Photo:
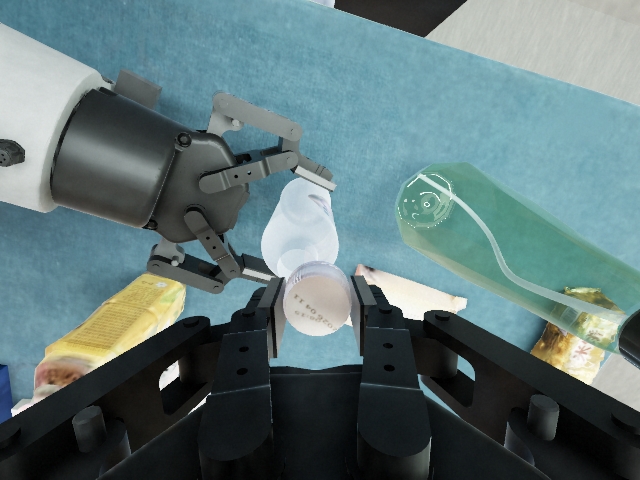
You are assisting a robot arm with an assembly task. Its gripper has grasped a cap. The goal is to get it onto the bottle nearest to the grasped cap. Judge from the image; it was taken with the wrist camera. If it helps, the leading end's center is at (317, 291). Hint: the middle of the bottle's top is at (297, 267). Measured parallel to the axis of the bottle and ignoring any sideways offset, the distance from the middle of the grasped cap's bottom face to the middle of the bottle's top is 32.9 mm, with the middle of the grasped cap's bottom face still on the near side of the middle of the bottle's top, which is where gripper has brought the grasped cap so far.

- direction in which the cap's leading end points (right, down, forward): [-0.01, -0.21, 0.98]
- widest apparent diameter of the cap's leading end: 64 px
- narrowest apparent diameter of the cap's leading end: 60 px
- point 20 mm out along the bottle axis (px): (295, 282)
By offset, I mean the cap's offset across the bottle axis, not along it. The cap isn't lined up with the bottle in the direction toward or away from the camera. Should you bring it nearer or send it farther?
Farther
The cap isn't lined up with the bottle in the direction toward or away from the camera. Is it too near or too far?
Too near
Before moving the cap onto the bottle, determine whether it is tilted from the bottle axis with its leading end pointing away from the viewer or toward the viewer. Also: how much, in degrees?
7° away
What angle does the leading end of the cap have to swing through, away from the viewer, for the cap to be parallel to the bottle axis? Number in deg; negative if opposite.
-7
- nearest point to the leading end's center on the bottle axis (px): (294, 294)
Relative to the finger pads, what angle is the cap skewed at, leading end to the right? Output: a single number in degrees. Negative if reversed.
0
